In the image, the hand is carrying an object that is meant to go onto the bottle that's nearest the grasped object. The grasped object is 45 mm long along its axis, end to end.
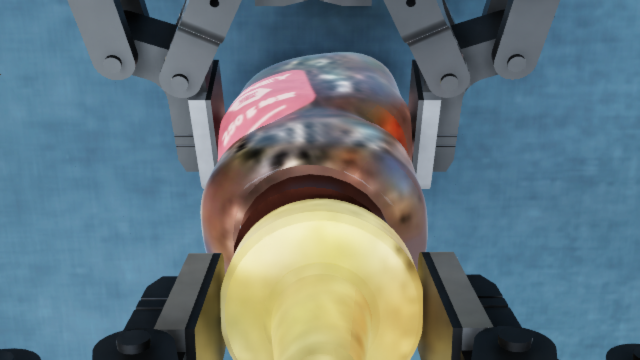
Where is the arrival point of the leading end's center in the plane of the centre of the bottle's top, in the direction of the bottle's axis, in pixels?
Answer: (321, 276)
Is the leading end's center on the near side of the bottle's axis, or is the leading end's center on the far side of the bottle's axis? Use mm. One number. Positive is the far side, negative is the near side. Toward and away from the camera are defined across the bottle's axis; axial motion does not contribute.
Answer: 3.2
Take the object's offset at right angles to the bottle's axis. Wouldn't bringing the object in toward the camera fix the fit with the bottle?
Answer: Yes
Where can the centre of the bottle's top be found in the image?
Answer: (313, 263)
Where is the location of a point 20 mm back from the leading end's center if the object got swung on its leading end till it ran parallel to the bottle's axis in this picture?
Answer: (321, 340)
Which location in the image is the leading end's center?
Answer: (321, 291)
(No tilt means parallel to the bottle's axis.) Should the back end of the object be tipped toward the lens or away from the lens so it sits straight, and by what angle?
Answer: Away from the lens, 10.6°
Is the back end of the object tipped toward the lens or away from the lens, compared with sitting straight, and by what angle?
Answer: Toward the lens, 10.6°
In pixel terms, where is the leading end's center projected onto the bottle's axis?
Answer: (312, 278)
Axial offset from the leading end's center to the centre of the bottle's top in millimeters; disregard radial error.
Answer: 7.6 mm
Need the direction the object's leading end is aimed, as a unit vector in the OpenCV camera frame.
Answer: [0.00, -0.15, 0.99]
